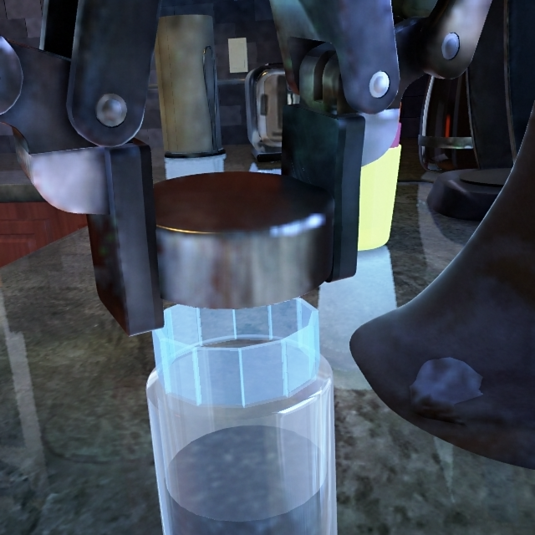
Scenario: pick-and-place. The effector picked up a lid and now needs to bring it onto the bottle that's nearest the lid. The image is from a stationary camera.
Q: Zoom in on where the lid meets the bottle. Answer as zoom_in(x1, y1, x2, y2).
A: zoom_in(70, 80, 360, 370)
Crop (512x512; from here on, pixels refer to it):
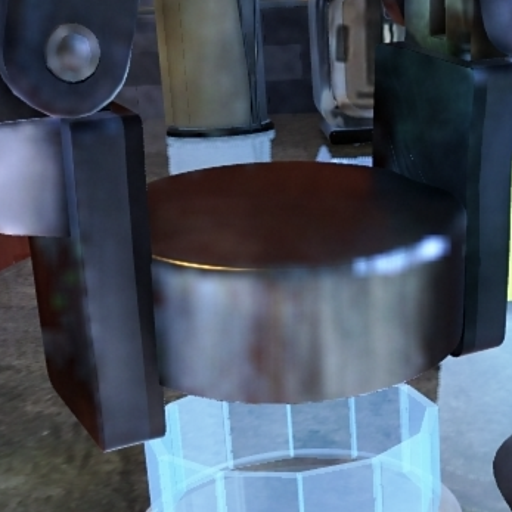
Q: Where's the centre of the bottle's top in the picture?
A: (291, 418)
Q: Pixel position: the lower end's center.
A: (287, 327)
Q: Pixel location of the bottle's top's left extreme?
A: (145, 429)
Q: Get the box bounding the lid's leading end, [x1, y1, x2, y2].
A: [109, 266, 462, 408]
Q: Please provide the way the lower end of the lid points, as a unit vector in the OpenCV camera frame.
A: [0.01, 0.92, 0.40]
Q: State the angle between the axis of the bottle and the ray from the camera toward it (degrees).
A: 70°
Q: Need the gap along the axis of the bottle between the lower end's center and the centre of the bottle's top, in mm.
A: 11.9 mm
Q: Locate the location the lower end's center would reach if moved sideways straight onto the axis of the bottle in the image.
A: (285, 327)
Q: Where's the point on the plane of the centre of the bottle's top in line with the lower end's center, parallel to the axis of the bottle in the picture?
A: (293, 418)
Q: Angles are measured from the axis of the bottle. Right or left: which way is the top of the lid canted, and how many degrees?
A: Right, 2 degrees
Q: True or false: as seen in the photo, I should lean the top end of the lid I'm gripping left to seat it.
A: True
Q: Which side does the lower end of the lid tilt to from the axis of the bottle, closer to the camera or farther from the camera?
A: farther
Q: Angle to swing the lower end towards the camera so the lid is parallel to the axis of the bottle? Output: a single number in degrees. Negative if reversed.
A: 8
